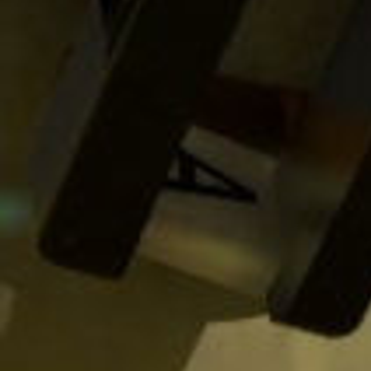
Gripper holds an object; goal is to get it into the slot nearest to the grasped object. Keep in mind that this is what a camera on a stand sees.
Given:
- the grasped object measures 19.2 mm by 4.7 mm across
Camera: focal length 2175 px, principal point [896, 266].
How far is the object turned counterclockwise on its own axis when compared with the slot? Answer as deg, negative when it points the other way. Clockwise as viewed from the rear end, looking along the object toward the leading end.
-11

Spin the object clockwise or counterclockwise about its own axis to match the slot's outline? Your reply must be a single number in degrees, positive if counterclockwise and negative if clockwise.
11

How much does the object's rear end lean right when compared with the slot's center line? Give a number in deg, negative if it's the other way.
0

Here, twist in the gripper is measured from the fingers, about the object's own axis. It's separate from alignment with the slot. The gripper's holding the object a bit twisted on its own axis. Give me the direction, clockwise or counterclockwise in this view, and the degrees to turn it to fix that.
Counterclockwise, 6°

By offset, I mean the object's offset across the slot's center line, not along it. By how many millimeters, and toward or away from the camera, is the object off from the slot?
3 mm away from the camera.

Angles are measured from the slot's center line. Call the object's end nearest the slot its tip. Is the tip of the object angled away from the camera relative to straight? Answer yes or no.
yes

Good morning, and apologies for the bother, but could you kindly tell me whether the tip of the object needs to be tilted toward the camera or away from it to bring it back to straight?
Toward

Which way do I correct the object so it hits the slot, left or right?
right

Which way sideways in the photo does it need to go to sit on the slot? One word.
right

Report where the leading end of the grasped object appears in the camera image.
[189, 141]

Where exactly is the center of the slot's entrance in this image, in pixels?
[193, 97]

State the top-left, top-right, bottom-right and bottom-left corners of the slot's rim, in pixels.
[94, 49], [304, 97], [286, 141], [78, 96]

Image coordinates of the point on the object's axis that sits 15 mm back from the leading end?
[195, 227]

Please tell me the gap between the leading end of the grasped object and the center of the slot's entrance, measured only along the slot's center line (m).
0.003 m

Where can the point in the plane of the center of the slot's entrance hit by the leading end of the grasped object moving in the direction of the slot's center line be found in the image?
[188, 122]
